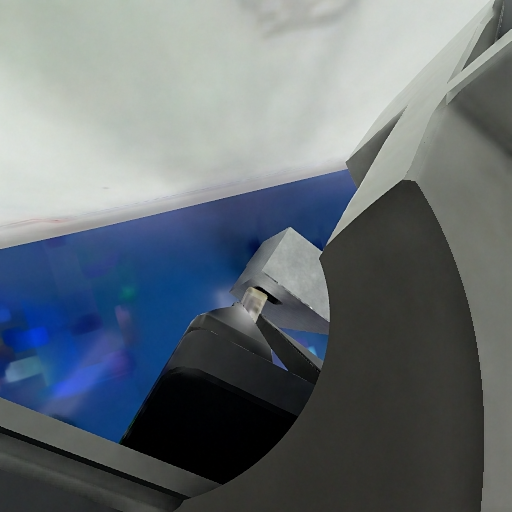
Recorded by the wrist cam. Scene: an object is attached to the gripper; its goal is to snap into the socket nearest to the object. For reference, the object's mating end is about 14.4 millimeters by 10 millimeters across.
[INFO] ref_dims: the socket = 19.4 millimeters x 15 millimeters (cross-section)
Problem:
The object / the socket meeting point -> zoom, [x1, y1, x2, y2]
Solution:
[220, 240, 320, 340]
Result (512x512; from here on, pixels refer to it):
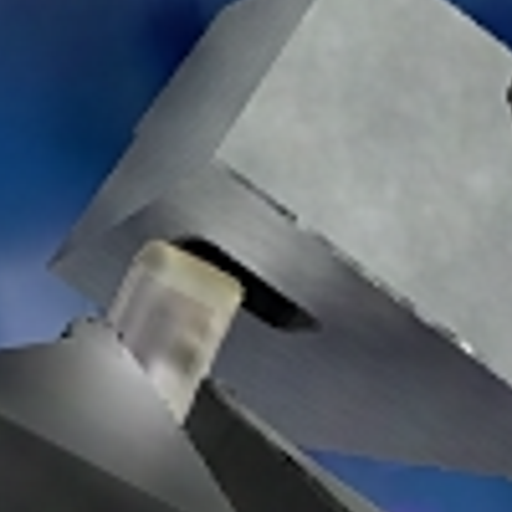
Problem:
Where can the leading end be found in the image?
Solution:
(193, 262)
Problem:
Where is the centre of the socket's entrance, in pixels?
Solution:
(240, 286)
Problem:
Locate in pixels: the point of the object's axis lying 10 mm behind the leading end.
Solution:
(160, 333)
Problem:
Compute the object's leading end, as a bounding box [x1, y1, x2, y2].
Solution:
[140, 229, 251, 293]
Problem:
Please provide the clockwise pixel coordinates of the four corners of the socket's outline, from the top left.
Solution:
(164, 250), (199, 234), (324, 325), (276, 331)
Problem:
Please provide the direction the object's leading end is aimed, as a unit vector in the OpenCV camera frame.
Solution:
[0.42, -0.81, 0.42]
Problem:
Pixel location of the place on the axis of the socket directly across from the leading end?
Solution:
(236, 292)
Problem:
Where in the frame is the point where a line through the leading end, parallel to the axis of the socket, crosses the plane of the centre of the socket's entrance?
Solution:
(197, 256)
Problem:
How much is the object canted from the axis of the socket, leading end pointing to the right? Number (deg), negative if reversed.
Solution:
-7
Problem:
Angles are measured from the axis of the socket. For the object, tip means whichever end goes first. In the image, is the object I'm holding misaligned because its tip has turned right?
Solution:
No
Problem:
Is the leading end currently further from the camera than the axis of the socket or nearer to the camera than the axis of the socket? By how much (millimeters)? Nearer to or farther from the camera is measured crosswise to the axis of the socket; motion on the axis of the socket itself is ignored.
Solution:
Can't tell exactly from this view: probably between 6 mm nearer and 4 mm further. A closer look or another angle would help.
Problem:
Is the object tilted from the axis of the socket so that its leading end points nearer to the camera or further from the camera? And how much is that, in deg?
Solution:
Nearer, 1°
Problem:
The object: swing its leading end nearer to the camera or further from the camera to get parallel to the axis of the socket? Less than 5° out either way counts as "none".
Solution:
none
